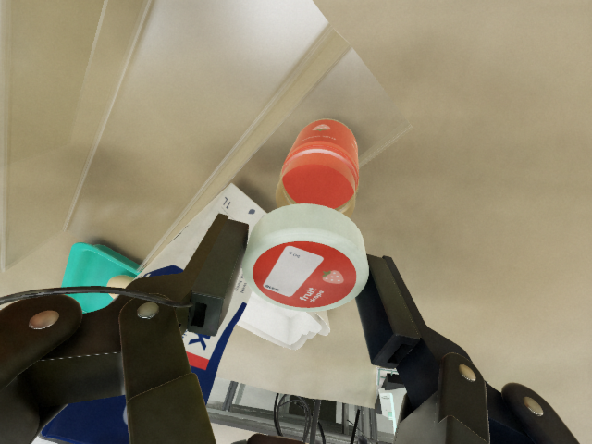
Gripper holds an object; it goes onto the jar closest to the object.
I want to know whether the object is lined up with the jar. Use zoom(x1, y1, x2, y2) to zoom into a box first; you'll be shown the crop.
zoom(230, 140, 410, 320)
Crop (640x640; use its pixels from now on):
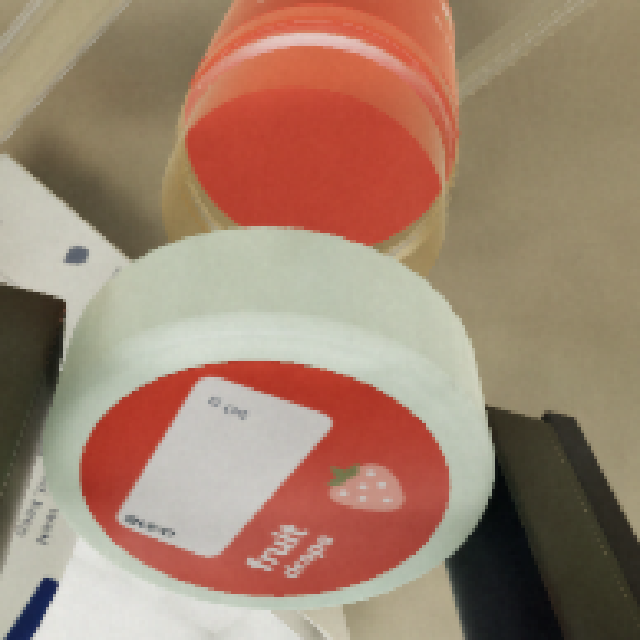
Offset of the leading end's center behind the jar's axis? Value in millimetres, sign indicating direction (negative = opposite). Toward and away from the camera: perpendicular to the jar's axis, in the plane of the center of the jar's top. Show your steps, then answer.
Leading end at (268, 390), jar at (299, 220)
Gap along the axis ≈ 35.9 mm
Pushed straight on, it lands at (297, 242)
Its miss has a component of 21.7 px away from the viewer
Scale that way ≈ 4.93 px/mm
Offset = 21.7 / 4.93 = 4.4 mm
=> +4.4
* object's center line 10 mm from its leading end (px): (266, 446)
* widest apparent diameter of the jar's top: 287 px
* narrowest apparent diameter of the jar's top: 239 px
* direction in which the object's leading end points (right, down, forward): [0.06, -0.63, 0.78]
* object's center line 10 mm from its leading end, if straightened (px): (257, 444)
